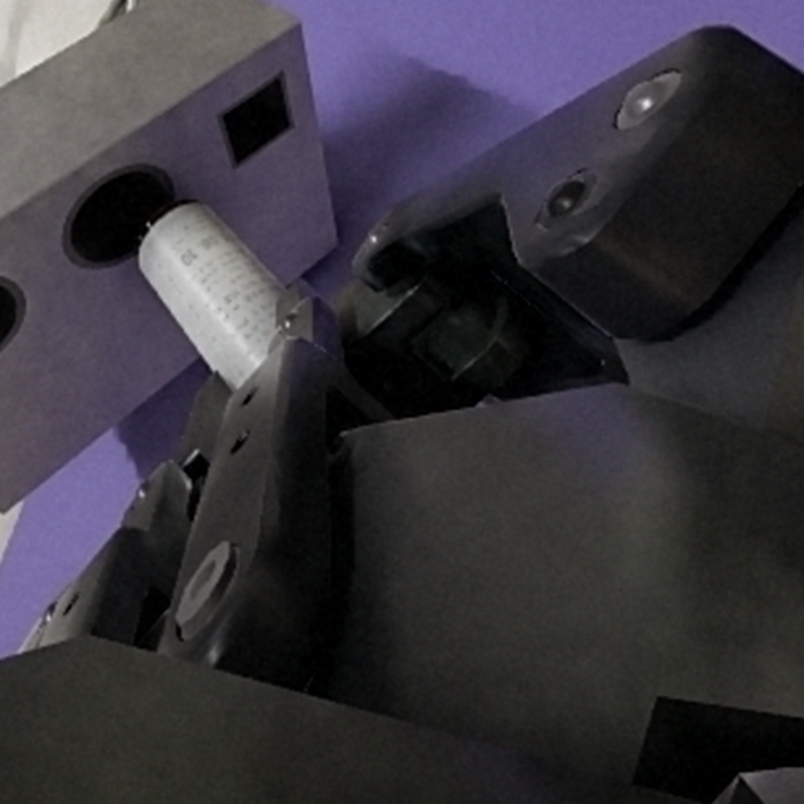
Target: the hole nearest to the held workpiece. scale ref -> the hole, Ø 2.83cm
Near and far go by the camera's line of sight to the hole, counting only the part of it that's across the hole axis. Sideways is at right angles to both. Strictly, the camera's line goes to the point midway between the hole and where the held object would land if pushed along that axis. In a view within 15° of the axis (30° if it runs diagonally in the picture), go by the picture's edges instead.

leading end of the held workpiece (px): [170, 232]
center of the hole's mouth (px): [120, 217]
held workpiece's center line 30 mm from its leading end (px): [239, 316]
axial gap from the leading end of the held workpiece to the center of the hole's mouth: 5.5 mm
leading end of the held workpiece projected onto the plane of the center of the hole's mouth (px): [159, 219]
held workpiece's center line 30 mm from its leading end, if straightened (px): [239, 316]
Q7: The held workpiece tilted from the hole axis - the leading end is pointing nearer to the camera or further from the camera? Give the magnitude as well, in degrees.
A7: further, 0.3°
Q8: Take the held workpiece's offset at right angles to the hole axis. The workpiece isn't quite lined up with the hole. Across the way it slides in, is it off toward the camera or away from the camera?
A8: away
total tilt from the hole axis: 0.3°
